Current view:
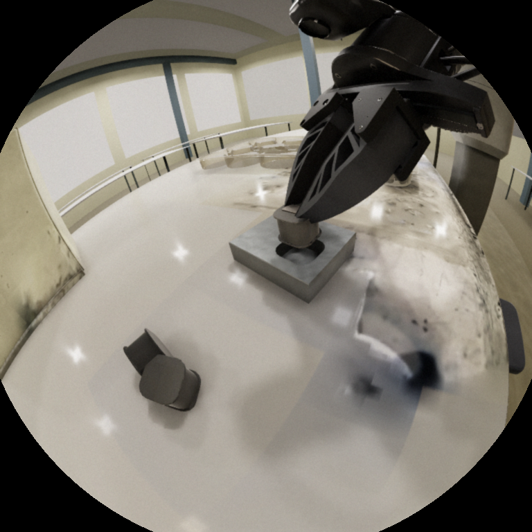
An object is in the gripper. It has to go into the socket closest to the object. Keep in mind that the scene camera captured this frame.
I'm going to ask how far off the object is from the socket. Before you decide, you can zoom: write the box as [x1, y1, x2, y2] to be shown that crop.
[250, 180, 350, 280]
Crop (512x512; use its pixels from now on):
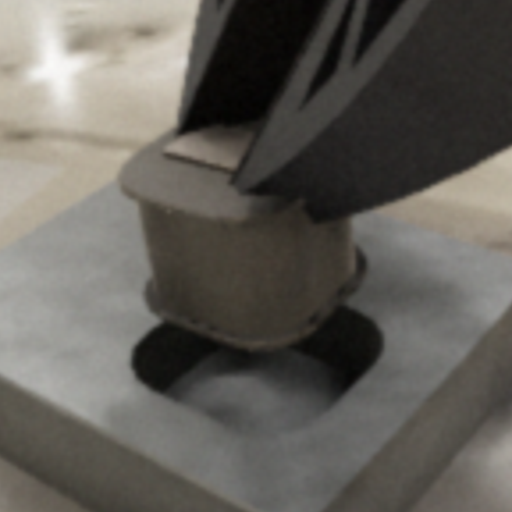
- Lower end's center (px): [256, 281]
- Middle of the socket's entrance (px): [257, 347]
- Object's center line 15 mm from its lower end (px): [242, 188]
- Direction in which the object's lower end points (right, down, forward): [0.22, 0.71, 0.67]
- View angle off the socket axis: 52.7°
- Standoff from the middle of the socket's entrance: 10.4 mm
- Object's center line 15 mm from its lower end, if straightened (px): [250, 185]
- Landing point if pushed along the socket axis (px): [259, 341]
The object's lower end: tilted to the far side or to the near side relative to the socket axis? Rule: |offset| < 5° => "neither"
neither
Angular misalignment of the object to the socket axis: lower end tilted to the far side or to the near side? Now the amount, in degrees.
Far side, 1.6°
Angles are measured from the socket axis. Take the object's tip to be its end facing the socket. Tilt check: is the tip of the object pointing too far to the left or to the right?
right
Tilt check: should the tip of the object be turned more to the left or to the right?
left
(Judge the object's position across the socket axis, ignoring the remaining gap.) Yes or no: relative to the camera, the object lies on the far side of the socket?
Yes
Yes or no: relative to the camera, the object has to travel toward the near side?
Yes
